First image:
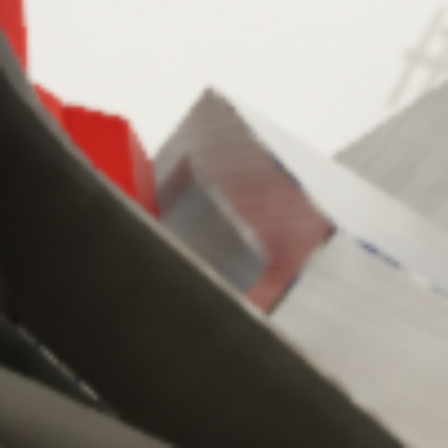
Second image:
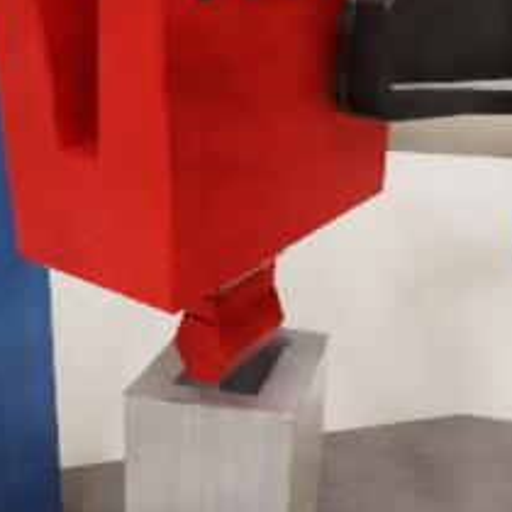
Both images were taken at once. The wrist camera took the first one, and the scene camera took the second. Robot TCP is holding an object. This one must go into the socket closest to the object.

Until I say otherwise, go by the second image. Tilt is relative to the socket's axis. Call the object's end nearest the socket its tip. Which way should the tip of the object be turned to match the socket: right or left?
Left
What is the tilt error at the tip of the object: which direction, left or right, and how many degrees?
Right, 2°
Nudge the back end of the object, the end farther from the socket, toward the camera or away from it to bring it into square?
Away from it
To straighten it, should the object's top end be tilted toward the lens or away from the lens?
Away from the lens, 5 degrees.
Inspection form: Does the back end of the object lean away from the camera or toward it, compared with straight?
The back end leans 5° toward the camera.
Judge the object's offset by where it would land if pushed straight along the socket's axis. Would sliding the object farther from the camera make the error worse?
No
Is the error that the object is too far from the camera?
No
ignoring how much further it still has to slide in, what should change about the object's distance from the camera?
make it farther
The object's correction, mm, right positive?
1 mm
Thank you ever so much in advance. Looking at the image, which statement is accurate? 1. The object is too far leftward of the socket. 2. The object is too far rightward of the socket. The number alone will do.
1
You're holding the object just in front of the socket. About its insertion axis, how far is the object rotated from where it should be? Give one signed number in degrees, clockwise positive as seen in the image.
+20°
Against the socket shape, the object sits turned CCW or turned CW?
CW
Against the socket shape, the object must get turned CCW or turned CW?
CCW
